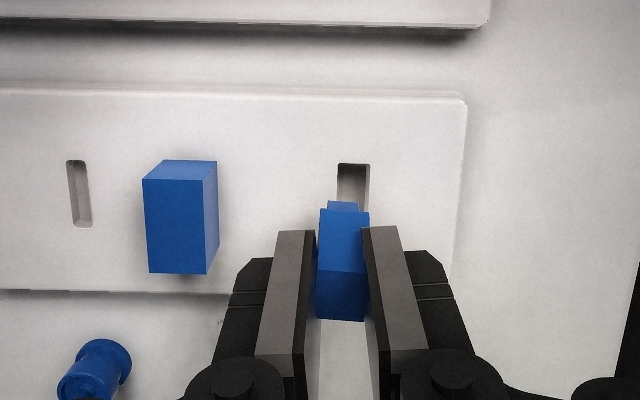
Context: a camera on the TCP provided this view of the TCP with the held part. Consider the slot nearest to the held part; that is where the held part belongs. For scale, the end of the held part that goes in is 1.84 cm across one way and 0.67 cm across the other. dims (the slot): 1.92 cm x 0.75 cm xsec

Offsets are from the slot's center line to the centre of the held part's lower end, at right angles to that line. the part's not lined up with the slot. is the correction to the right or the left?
to the right

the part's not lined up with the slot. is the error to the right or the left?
to the left

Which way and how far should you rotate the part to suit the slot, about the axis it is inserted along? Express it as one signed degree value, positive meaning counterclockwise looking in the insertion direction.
+4°

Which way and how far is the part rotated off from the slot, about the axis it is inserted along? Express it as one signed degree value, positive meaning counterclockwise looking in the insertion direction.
-4°

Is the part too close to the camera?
No.
